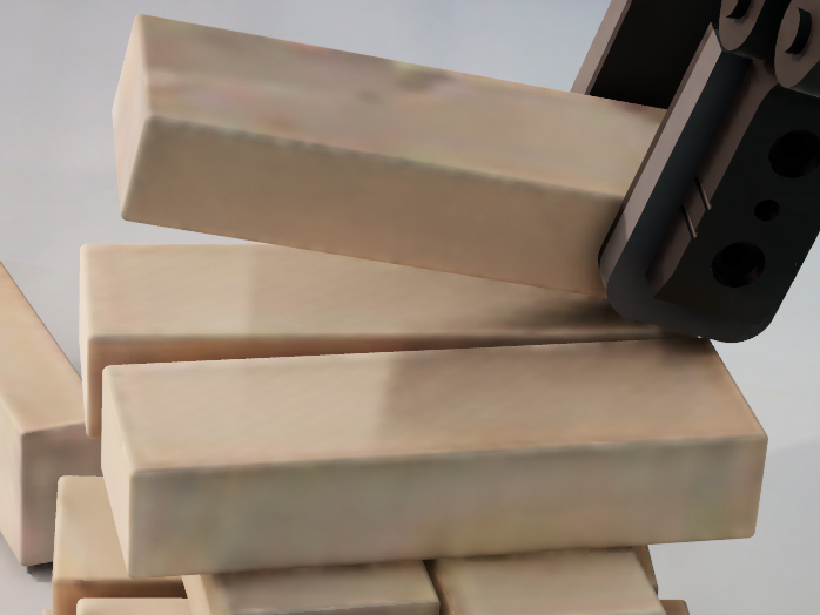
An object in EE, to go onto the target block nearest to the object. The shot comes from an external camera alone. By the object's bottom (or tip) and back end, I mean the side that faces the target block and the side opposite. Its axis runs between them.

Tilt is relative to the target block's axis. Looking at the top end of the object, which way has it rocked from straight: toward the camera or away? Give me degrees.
Toward the camera, 4°

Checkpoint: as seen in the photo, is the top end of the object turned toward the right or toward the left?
right

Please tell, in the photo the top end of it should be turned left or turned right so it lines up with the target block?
left

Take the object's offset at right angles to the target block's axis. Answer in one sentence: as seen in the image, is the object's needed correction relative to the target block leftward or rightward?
Its needed correction is leftward.
